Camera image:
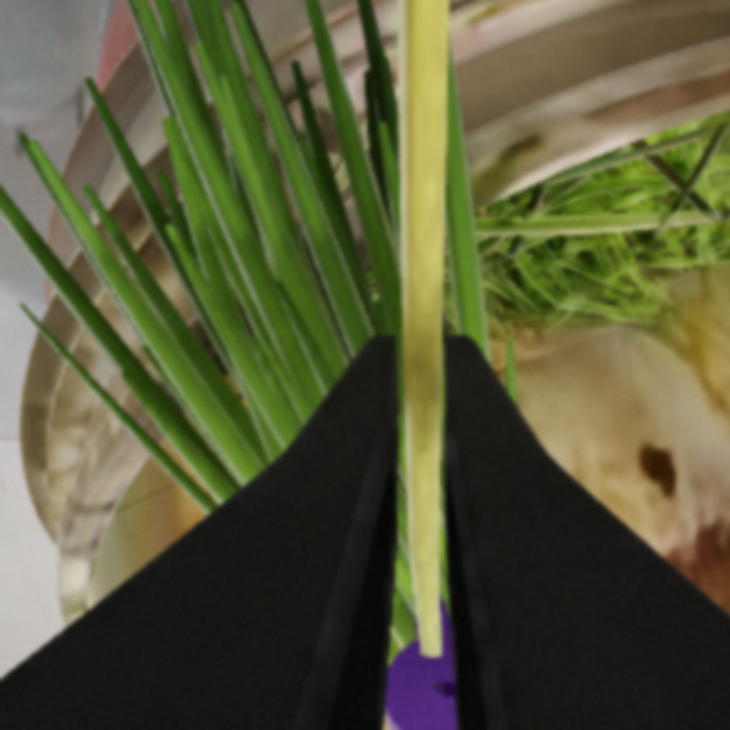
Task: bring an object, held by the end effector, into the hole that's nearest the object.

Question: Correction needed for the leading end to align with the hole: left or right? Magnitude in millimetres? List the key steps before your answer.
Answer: Leading end at (431, 656), hole at (447, 688)
Gap along the axis ≈ 5.0 mm
Pushed straight in, it lands at (431, 665)
Its miss has a component of 15.3 px left
Scale that way ≈ 5.17 px/mm
Offset = 15.3 / 5.17 = 3.0 mm
=> Right, 3.0 mm
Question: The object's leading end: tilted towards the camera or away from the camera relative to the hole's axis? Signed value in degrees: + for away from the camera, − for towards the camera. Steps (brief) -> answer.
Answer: If it were straight, the object would be seen about 20° from end-on
It's seen about 21° from end-on
Its tail end leans 21 - 20 = 1° away from the camera, so its leading end points towards the camera
=> -1
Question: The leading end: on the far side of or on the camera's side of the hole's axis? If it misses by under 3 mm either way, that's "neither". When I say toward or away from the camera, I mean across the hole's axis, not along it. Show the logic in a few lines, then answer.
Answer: Leading end at (431, 656), hole at (447, 688)
Gap along the axis ≈ 5.0 mm
Pushed straight in, it lands at (431, 665)
Its miss has a component of 24.0 px away from the camera
Scale that way ≈ 4.68 px/mm
Offset = 24.0 / 4.68 = 5.1 mm
=> Far side
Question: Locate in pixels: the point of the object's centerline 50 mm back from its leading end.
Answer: (431, 535)
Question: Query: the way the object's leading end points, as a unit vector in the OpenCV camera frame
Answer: [0.00, 0.76, 0.65]
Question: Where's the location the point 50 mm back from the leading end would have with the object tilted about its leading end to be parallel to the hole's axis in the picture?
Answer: (428, 541)
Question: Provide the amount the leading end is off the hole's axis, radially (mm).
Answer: 5.9 mm
